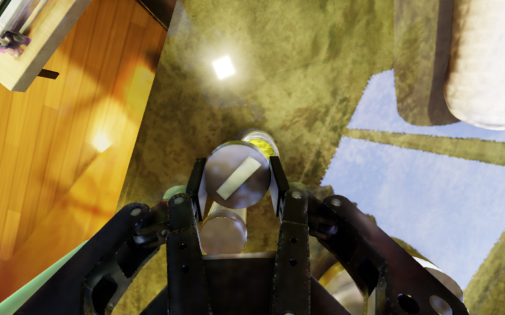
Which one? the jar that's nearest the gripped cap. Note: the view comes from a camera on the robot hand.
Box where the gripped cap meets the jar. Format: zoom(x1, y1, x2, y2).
zoom(160, 100, 290, 230)
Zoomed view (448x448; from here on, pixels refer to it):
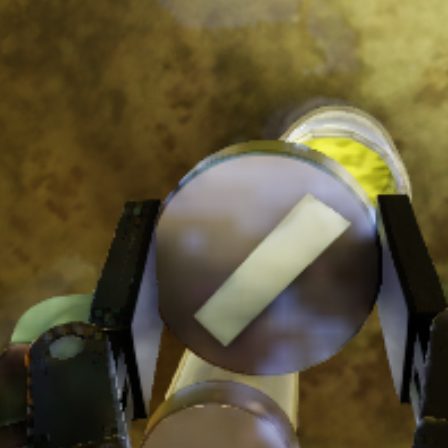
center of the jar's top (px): (331, 210)
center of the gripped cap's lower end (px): (270, 249)
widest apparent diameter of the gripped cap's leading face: 223 px
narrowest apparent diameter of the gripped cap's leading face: 212 px
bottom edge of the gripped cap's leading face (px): (271, 353)
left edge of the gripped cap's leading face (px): (158, 250)
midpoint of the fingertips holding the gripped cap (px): (266, 229)
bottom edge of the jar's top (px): (331, 287)
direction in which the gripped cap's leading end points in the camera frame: [-0.03, -0.20, 0.98]

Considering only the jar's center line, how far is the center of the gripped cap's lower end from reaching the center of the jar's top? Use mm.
Can't tell exactly from nearly end-on: probably 16 to 35 mm. A side view would settle it.
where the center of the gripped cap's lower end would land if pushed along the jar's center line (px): (278, 217)
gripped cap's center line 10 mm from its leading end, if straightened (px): (266, 262)

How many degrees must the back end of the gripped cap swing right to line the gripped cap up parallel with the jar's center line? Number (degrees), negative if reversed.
-2

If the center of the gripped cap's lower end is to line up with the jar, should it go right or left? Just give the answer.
right

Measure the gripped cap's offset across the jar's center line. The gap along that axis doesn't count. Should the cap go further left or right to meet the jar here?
right

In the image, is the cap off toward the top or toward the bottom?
Bottom

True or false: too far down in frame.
True

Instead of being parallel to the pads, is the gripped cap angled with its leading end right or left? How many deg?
right, 3°
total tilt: 2°
